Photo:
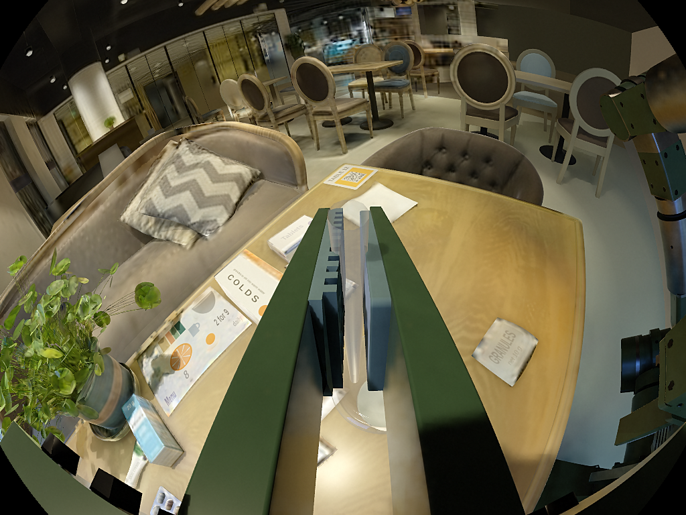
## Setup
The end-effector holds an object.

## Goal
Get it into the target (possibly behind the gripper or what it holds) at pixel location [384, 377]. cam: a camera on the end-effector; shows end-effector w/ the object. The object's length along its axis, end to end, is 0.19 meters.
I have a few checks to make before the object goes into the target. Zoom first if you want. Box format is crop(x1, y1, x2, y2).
crop(280, 240, 520, 480)
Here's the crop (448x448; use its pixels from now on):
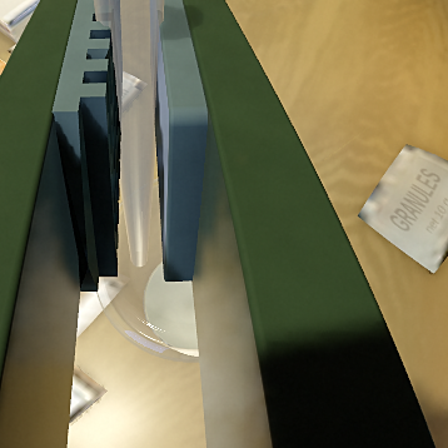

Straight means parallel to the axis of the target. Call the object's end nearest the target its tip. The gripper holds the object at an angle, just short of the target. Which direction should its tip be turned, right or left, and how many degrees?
Right, 4.9 degrees

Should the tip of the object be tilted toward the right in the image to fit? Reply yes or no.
yes

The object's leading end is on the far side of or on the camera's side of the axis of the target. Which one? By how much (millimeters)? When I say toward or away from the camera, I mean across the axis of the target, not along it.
6.1 mm to the far side

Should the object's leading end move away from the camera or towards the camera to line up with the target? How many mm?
6.1 mm towards

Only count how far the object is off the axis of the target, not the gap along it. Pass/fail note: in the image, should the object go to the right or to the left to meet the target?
To the right

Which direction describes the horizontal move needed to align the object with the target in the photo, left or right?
Right

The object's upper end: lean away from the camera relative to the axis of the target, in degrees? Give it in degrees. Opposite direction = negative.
-12.5

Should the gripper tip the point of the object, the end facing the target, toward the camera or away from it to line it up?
Toward the camera
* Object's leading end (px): x=139, y=258
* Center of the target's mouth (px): x=194, y=256
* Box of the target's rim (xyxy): [120, 191, 269, 328]
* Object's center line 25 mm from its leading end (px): x=139, y=250
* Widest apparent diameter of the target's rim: 150 px
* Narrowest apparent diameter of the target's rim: 136 px
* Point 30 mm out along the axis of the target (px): x=190, y=232
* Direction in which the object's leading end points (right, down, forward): [0.04, 0.56, 0.83]
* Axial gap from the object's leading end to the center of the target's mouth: 1.4 mm
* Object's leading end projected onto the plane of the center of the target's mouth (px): x=139, y=259
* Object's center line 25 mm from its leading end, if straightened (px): x=130, y=239
